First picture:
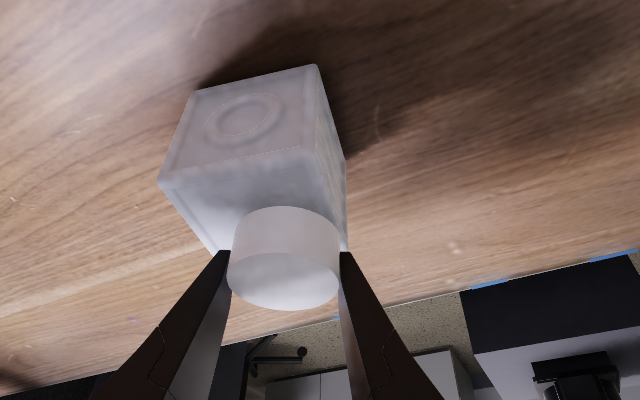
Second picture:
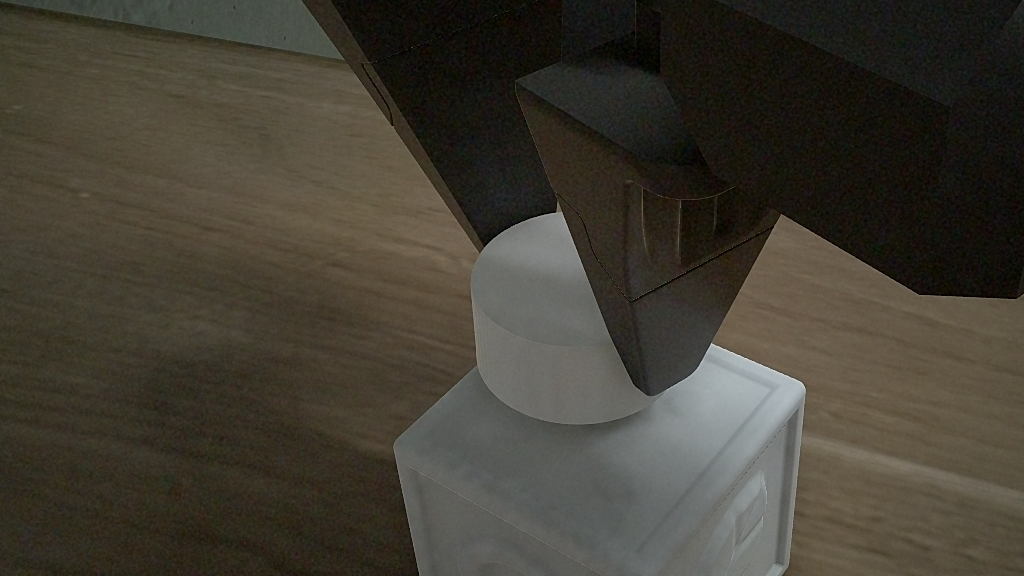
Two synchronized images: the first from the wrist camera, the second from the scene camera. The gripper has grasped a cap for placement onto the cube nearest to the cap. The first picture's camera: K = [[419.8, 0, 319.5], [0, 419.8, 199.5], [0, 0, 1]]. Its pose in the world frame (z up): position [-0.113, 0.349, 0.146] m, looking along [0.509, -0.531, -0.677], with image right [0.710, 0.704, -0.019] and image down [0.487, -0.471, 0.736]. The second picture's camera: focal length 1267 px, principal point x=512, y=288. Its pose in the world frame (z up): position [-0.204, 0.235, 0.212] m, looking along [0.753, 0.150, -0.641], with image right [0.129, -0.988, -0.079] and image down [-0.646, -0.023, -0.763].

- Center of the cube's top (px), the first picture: x=259, y=220
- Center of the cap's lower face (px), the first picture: x=287, y=239
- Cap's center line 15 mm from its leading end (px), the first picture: x=283, y=277
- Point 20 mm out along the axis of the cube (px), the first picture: x=252, y=268
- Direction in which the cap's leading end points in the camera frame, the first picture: [0.04, -0.75, 0.66]
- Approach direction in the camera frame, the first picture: [0.02, -0.74, 0.68]
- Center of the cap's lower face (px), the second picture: x=579, y=350
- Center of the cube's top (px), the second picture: x=600, y=412
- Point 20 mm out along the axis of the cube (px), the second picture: x=596, y=327
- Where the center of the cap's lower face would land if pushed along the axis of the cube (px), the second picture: x=580, y=372
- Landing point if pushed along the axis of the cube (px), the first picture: x=288, y=227

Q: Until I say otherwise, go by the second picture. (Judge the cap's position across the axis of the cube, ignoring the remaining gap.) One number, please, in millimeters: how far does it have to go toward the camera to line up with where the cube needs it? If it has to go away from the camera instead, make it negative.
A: +10.2 mm

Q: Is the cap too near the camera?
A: No

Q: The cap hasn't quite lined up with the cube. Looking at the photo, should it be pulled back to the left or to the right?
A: It should be pulled back to the right.

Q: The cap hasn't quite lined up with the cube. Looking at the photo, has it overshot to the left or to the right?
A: It has overshot to the left.

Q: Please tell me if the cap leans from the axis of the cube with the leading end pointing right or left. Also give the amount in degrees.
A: Left, 1.5°

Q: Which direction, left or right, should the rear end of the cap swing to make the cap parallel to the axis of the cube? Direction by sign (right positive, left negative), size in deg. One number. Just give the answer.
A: -1.5
